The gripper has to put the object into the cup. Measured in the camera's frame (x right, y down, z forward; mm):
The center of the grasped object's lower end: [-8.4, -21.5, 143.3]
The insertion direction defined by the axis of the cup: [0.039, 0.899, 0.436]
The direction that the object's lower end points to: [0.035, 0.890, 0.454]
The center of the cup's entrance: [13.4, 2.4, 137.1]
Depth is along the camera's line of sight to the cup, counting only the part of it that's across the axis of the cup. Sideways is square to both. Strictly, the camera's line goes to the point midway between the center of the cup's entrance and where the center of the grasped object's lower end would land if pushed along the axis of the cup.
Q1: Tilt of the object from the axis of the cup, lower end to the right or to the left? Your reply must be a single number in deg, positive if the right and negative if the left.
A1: 0
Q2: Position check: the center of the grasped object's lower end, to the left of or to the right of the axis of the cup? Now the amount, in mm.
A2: left, 21.1 mm
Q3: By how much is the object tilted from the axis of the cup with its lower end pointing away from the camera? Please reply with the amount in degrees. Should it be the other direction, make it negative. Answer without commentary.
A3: 1
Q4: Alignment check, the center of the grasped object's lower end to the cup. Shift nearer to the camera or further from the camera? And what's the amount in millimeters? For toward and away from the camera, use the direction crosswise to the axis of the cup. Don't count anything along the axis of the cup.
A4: nearer, 15.9 mm
